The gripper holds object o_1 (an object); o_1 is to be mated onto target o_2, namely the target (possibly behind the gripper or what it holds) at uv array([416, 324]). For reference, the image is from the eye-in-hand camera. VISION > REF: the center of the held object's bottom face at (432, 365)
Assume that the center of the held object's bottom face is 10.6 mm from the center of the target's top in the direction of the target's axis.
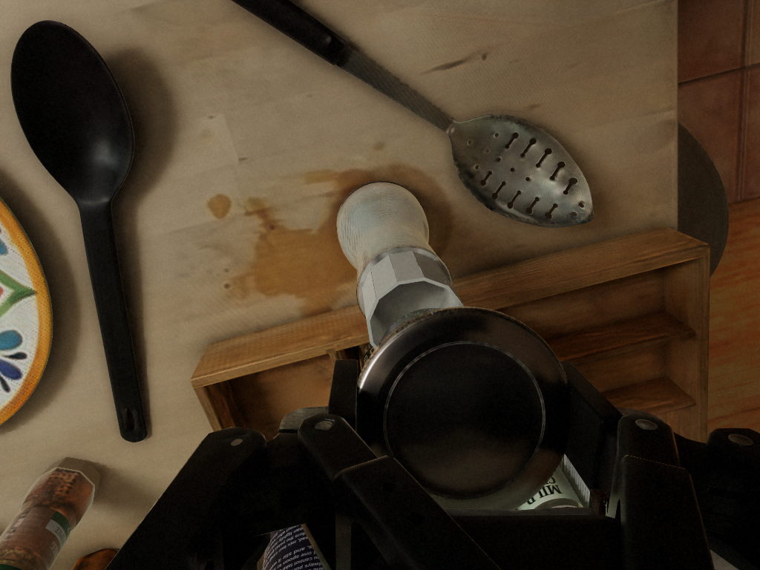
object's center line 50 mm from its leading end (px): (456, 407)
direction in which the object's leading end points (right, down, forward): [-0.04, -0.10, 0.99]
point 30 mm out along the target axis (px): (429, 361)
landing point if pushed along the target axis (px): (428, 352)
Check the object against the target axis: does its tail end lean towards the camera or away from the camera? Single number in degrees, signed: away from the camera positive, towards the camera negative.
-16
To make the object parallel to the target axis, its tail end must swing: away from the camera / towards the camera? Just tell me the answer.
away
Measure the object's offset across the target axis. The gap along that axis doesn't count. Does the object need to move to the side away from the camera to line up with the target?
No
